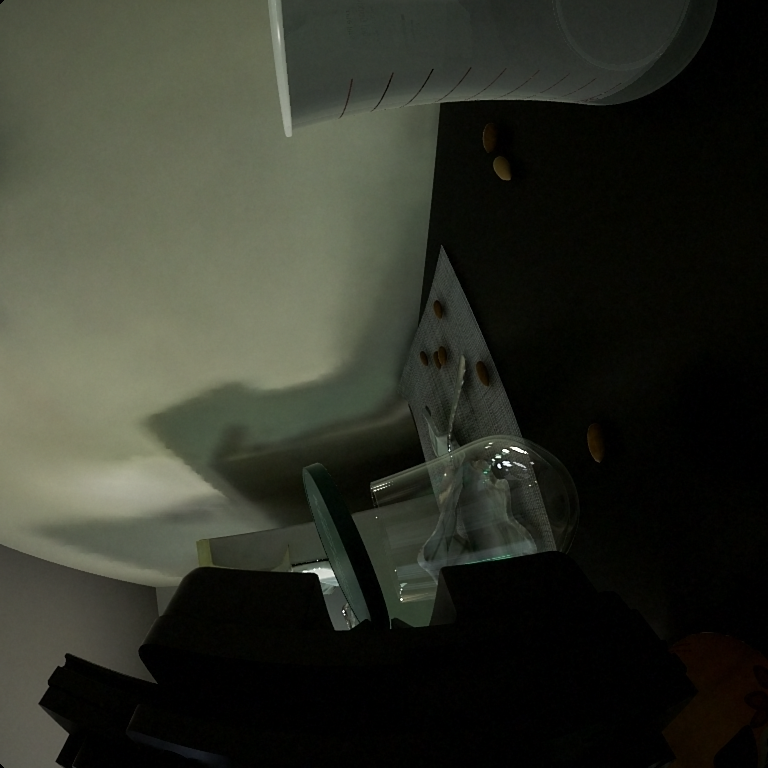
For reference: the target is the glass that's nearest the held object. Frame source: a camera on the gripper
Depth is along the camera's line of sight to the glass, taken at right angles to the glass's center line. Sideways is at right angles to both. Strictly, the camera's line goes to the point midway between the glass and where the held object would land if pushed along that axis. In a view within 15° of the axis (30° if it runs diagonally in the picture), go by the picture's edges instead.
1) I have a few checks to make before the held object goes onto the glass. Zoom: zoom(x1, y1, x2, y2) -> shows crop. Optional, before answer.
zoom(280, 360, 560, 640)
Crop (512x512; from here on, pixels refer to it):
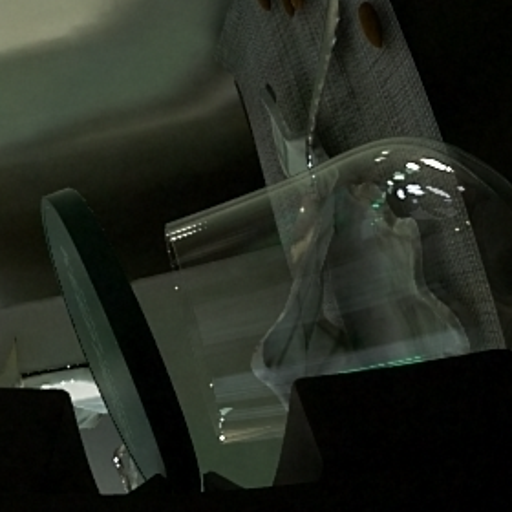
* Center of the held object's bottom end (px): (124,348)
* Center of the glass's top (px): (191,335)
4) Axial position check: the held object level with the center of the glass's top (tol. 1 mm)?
No
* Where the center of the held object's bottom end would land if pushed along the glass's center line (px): (196,331)
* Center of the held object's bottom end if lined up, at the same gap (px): (130,348)
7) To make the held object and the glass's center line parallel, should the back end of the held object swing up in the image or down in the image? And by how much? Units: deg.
Up, 9°
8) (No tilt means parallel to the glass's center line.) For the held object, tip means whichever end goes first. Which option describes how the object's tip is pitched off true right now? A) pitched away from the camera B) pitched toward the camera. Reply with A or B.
A
